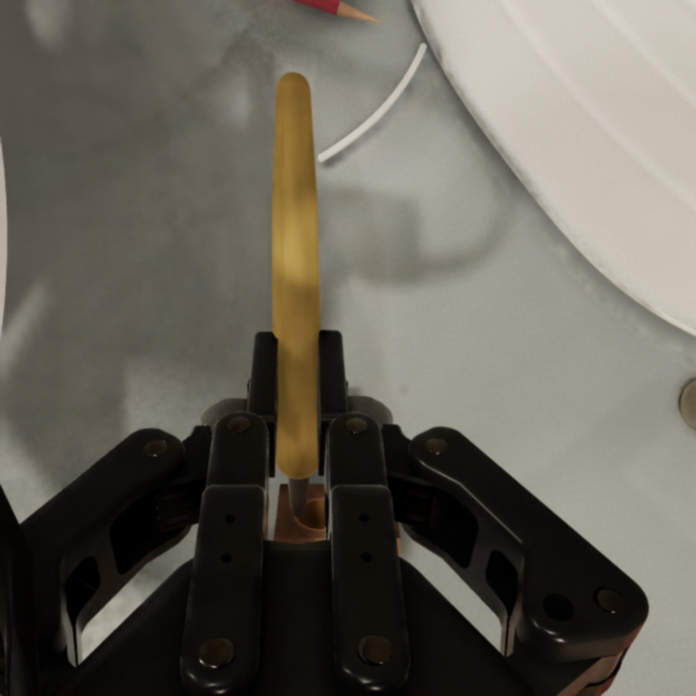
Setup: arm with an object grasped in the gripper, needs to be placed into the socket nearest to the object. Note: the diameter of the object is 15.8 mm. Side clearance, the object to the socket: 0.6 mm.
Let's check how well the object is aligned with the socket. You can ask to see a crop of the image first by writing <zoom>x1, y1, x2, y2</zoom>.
<zoom>190, 300, 460, 570</zoom>
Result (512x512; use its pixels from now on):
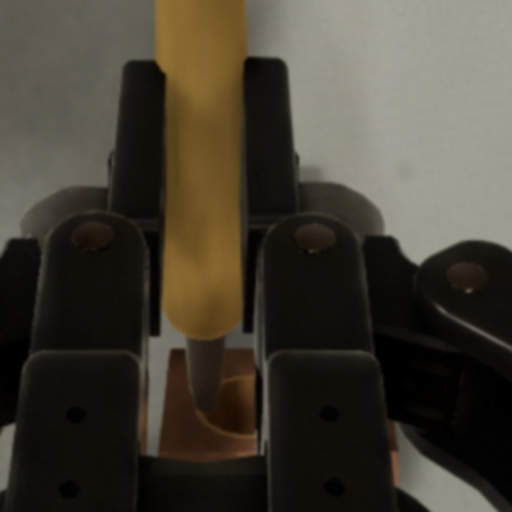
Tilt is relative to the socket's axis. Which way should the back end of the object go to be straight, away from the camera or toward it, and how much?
Away from the camera, 5.0 degrees.
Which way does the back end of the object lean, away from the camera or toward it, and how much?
Toward the camera, 5.0 degrees.
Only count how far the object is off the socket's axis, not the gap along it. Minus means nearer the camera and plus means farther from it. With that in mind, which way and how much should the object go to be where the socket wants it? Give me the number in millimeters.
+1.8 mm
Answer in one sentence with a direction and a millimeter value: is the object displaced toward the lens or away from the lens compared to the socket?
It is displaced 1.8 mm toward the lens.
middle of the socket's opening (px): (251, 405)
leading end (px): (206, 406)
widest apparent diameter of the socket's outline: 101 px
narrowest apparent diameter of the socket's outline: 56 px
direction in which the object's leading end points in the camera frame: [-0.02, 0.90, 0.43]
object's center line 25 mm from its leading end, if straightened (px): (205, 274)
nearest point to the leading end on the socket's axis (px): (251, 399)
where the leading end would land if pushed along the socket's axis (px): (206, 412)
